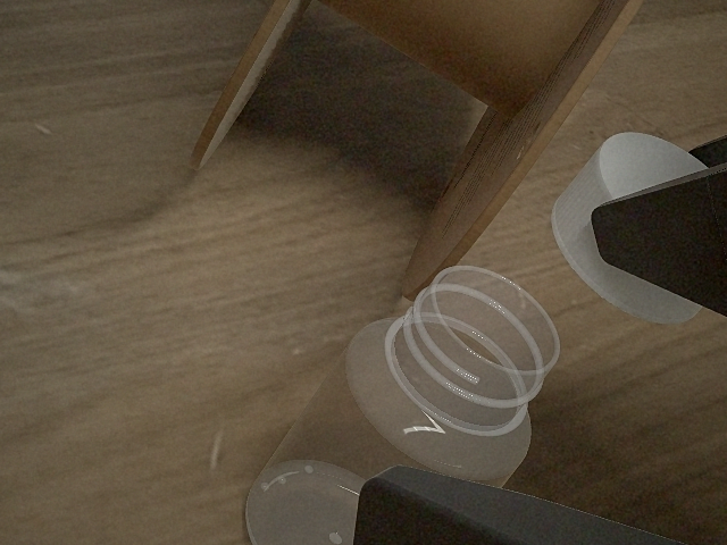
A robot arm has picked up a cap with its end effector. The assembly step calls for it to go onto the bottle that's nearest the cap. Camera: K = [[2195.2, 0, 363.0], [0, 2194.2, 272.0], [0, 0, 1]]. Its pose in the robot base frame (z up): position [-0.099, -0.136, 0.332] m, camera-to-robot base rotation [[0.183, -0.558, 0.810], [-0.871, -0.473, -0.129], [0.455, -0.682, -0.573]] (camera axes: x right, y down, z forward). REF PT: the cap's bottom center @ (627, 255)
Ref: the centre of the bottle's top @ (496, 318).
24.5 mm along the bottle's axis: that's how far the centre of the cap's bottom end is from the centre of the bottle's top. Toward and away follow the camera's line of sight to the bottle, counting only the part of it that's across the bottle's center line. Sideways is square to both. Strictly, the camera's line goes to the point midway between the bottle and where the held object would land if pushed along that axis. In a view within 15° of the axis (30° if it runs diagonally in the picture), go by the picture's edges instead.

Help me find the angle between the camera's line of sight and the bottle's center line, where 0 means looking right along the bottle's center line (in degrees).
56 degrees

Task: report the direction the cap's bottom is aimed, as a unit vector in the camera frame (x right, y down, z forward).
[-0.47, 0.65, 0.60]

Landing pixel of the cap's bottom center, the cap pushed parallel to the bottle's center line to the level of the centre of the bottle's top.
(566, 335)

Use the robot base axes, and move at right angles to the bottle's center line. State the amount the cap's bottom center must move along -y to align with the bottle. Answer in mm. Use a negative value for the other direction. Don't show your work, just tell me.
-16

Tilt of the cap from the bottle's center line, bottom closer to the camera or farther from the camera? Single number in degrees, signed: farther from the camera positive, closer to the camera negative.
1

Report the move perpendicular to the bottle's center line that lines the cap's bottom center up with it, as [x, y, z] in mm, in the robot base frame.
[-6.7, 15.9, 0.0]

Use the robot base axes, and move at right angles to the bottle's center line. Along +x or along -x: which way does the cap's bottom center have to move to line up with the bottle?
-x

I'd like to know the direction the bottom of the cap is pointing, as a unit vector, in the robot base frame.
[0.03, 0.03, -1.00]

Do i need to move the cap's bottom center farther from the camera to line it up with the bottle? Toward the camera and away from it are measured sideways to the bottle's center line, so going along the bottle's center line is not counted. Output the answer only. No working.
No
